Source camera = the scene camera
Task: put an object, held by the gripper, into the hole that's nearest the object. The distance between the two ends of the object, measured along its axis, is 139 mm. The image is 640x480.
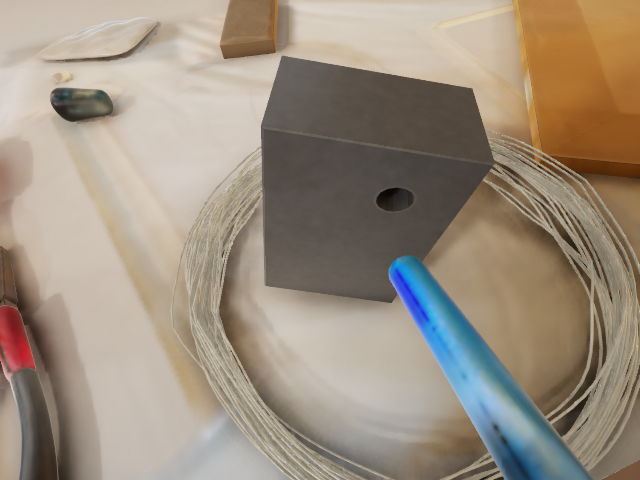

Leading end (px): [402, 266]
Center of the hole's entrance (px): [394, 200]
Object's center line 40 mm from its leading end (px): [496, 406]
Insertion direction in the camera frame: [0.09, -0.82, 0.57]
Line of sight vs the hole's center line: 48.4 degrees
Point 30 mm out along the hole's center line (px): [399, 289]
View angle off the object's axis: 38.3 degrees
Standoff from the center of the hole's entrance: 25.0 mm
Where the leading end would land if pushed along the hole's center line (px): [398, 193]

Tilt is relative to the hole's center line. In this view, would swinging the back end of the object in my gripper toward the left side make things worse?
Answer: No

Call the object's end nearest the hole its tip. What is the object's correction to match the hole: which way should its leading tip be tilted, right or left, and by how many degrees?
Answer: Right, 17.9 degrees

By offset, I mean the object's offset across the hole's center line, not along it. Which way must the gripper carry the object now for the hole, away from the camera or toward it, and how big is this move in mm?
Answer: Away from the camera, 2.9 mm.

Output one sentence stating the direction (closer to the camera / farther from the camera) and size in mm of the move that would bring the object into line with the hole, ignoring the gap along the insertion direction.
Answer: Move it 2.9 mm farther from the camera.

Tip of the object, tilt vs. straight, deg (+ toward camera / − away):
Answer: -25.1°
